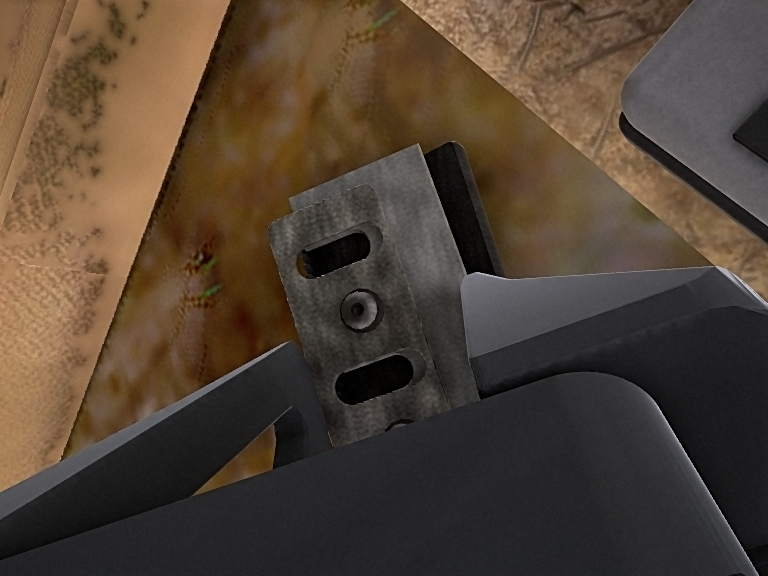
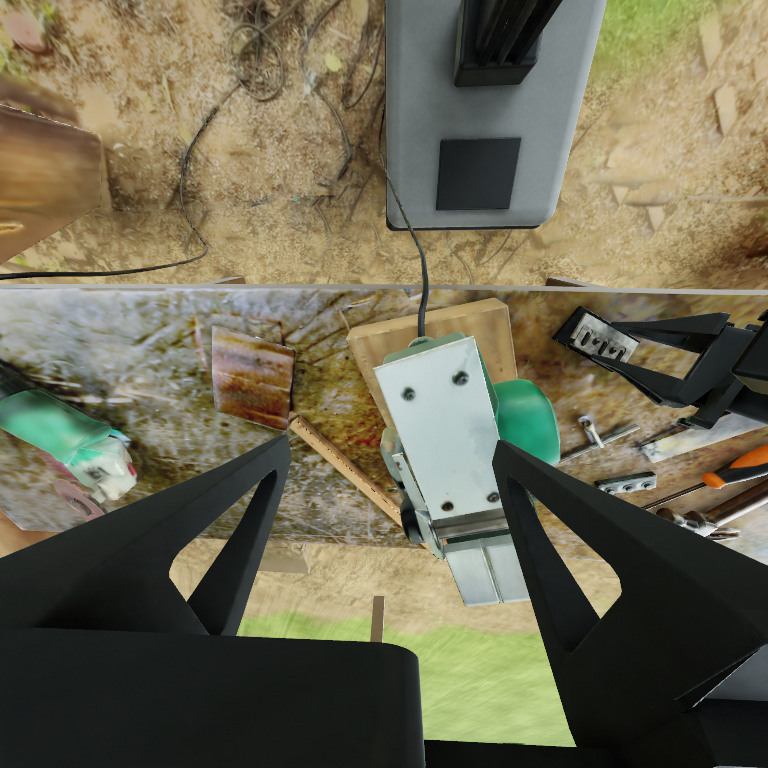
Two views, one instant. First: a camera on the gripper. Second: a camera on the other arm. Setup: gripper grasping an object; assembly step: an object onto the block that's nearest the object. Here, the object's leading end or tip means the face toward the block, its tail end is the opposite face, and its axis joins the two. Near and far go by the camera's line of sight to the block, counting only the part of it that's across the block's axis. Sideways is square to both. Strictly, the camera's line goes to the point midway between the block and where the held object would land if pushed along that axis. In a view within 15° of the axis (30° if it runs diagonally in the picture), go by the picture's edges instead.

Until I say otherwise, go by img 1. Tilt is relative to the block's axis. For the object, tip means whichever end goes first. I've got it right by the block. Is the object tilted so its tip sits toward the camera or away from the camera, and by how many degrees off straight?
Tip away from the camera, 17°

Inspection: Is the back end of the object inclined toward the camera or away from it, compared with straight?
The back end is inclined 17° toward the camera.
